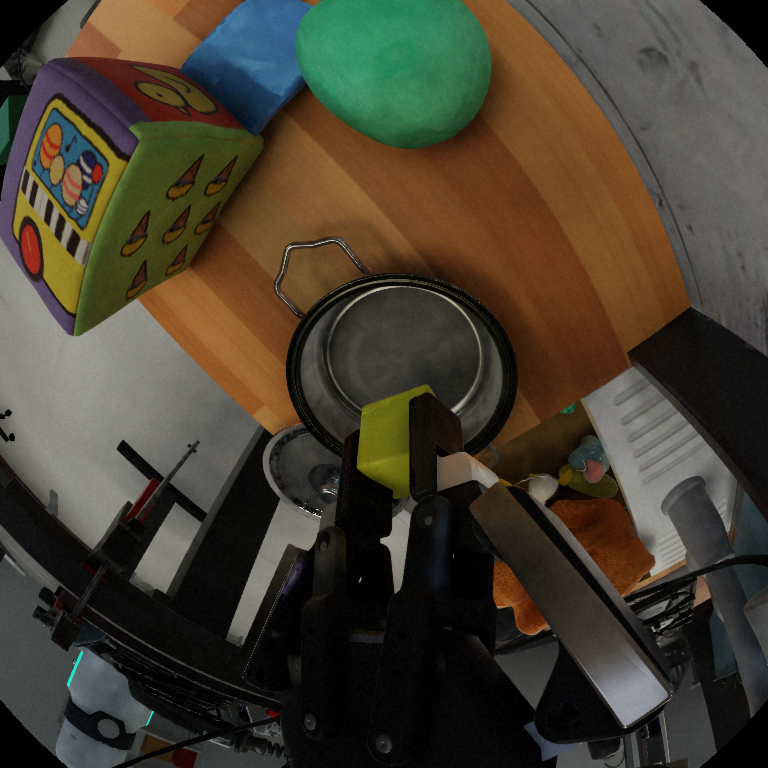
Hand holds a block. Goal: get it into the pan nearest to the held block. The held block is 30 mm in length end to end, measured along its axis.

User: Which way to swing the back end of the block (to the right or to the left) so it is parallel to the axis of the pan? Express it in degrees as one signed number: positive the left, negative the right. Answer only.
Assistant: 5
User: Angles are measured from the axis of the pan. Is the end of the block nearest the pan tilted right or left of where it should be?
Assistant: left
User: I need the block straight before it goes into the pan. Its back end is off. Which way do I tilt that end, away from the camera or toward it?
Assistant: Toward the camera.
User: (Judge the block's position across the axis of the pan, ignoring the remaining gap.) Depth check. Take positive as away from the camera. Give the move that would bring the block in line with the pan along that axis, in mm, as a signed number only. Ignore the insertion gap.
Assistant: -6
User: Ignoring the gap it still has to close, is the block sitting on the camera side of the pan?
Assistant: No
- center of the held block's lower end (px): (409, 415)
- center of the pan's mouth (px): (399, 391)
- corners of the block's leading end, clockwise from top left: (361, 405), (427, 381), (455, 424), (395, 442)
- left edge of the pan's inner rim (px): (289, 379)
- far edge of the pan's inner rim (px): (391, 472)
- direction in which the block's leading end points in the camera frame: [0.04, -0.71, 0.70]
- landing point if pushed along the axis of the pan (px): (410, 404)
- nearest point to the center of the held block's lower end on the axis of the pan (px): (398, 401)
